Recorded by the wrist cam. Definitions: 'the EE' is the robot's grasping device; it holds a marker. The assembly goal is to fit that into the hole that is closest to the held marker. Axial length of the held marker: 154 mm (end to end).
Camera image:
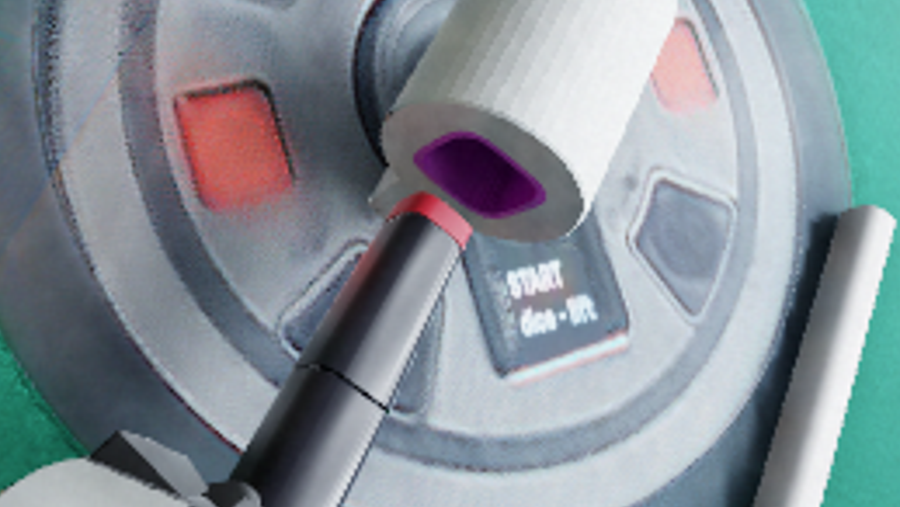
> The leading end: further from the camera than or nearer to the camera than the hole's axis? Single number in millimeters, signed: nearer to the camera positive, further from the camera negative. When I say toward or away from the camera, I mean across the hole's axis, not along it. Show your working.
Leading end at [434, 214], hole at [477, 177]
Gap along the axis ≈ 9.9 mm
Pushed straight in, it lands at [457, 172]
Its miss has a component of 4.5 px further from the camera
Scale that way ≈ 2.91 px/mm
Offset = 4.5 / 2.91 = 1.5 mm
Final answer: -1.5
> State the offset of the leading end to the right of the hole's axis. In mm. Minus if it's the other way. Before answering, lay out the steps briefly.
Leading end at [434, 214], hole at [477, 177]
Gap along the axis ≈ 9.9 mm
Pushed straight in, it lands at [457, 172]
Its miss has a component of 20.3 px to the left
Scale that way ≈ 5.58 px/mm
Offset = 20.3 / 5.58 = 3.6 mm
Final answer: -3.6
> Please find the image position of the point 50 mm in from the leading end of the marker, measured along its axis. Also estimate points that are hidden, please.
[298, 465]
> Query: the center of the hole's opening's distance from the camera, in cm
15.0 cm
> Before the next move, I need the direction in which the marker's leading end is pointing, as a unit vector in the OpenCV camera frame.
[0.47, -0.79, 0.40]
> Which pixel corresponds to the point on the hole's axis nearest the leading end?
[454, 220]
